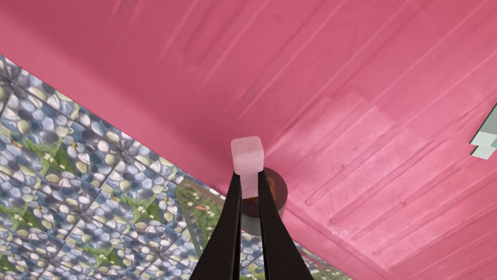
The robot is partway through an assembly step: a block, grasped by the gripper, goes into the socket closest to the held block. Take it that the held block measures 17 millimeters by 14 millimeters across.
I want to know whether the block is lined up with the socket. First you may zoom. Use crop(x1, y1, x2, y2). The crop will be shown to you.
crop(190, 120, 290, 220)
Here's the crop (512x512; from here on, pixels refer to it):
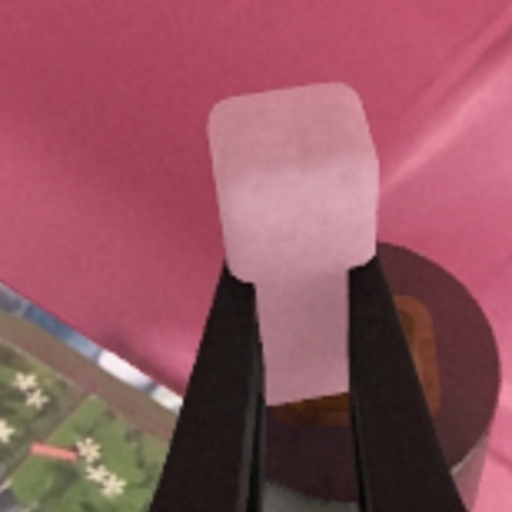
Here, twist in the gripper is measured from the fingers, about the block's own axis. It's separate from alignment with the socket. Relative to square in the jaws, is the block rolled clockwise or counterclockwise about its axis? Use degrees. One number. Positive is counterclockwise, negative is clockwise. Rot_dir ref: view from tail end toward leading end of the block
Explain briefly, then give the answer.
Across its leading end, its midline runs from (247, 369) to (360, 349)
Square in the fingers, that would run from (246, 361) to (361, 357)
So it's rolled about 9° counterclockwise
Answer: 9
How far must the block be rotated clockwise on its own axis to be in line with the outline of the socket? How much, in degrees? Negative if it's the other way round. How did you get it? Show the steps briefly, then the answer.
Across its leading end, its midline runs from (247, 369) to (360, 349)
Matched to the socket, that would run from (246, 361) to (361, 357)
So it's rolled about 9° counterclockwise
Answer: 9
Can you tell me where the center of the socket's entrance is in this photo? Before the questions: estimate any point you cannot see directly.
(352, 358)
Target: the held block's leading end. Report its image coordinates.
(304, 359)
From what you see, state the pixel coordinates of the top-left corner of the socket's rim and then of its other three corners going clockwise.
(284, 311), (414, 307), (425, 409), (285, 414)
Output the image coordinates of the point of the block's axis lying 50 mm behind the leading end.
(290, 126)
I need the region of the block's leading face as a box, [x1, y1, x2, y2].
[240, 309, 370, 413]
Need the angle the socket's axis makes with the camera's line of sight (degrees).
28 degrees
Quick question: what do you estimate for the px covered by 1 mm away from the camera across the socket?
6.4
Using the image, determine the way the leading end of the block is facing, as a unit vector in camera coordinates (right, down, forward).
[0.03, 0.67, 0.74]
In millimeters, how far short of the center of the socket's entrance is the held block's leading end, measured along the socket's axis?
1.3 mm
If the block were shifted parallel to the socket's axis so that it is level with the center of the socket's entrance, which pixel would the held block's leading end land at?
(304, 363)
